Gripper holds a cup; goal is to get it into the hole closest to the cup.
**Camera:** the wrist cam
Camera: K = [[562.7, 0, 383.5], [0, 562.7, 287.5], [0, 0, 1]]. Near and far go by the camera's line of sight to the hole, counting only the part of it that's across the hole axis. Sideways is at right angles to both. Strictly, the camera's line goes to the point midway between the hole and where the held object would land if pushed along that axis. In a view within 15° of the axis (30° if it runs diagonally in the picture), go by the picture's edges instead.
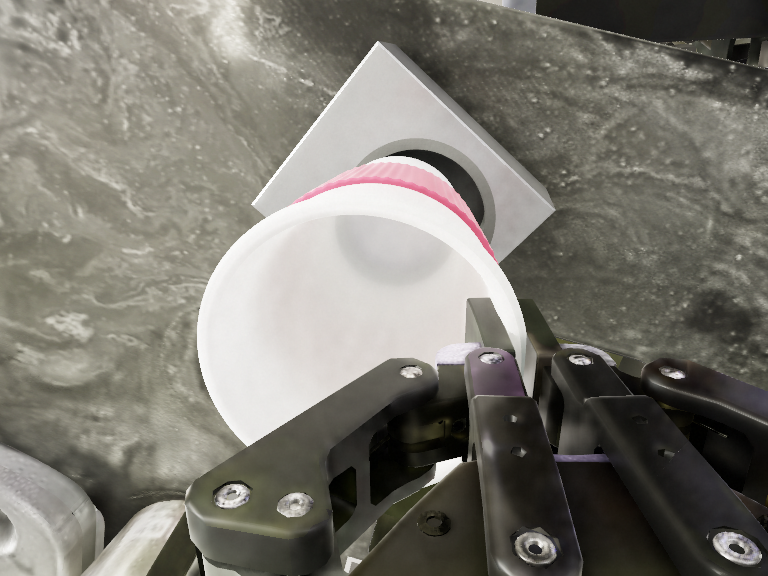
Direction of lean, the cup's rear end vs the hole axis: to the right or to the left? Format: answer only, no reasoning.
right

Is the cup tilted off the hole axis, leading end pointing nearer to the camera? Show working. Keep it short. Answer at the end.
Leading end at [397, 220]
50 mm back along its center line: [390, 247]
If it were straight, that would be at [380, 248]
The difference has a component of 5.7 px nearer to the camera
At about 2.08 px/mm, that's 5.7 / 2.08 = 2.7 mm
Its rear end leans asin(2.7 / 50) = 3° that way, so its leading end points further from the camera
Final answer: no

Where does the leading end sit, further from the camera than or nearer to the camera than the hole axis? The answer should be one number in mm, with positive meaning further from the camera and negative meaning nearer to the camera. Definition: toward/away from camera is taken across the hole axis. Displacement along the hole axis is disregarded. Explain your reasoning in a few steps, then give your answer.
Leading end at [397, 220], hole at [416, 218]
Gap along the axis ≈ 3.9 mm
Pushed straight in, it lands at [398, 218]
Its miss has a component of 8.6 px further from the camera
Scale that way ≈ 1.79 px/mm
Offset = 8.6 / 1.79 = 4.8 mm
Final answer: 4.8
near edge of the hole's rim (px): [449, 157]
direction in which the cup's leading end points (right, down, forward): [0.09, -0.35, 0.93]
